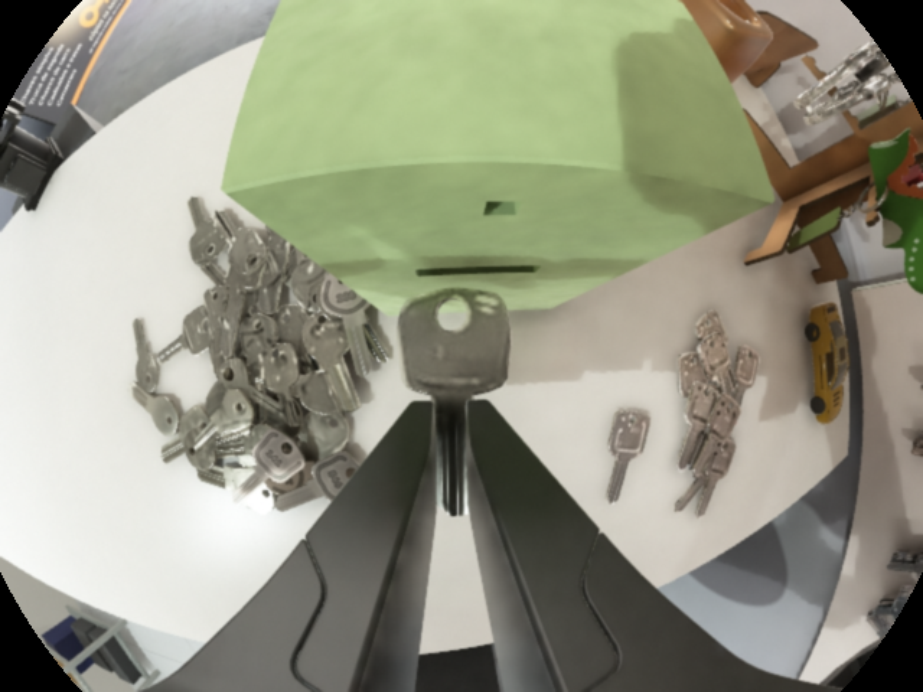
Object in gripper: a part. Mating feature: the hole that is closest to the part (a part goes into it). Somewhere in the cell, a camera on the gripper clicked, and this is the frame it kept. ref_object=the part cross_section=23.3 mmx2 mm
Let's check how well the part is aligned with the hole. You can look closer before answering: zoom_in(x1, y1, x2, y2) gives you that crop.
zoom_in(240, 160, 700, 620)
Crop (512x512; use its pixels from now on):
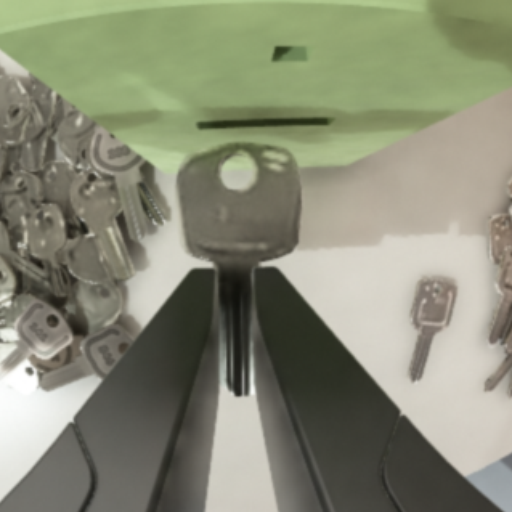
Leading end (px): x=236, y=142
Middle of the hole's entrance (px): x=266, y=122
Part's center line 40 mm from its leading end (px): x=241, y=362
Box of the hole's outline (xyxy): [195, 117, 337, 129]
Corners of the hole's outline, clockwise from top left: x=195, y=122, x=337, y=117, x=329, y=125, x=197, y=129
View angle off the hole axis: 76°
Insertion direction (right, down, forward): [-0.05, -1.00, 0.03]
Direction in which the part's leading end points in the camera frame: [-0.02, -1.00, 0.07]
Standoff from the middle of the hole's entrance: 5 mm
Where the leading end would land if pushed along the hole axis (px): x=234, y=116
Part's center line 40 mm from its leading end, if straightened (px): x=247, y=359

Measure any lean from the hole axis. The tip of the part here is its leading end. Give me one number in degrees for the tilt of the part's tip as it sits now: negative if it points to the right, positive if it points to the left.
-2°

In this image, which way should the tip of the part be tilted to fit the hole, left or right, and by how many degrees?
Left, 2 degrees

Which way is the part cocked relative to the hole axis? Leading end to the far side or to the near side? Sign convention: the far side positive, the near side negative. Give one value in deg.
+2

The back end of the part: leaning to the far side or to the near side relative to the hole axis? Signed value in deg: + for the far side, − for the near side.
-2

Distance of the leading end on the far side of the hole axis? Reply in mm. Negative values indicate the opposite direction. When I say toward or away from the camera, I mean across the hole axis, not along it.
-7

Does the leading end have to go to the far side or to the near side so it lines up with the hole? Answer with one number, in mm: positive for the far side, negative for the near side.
+7

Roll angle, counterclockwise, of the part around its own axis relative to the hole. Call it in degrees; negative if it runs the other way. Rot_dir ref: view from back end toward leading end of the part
+15

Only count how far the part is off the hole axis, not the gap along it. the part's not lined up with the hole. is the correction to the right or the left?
to the right
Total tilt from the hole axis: 3°
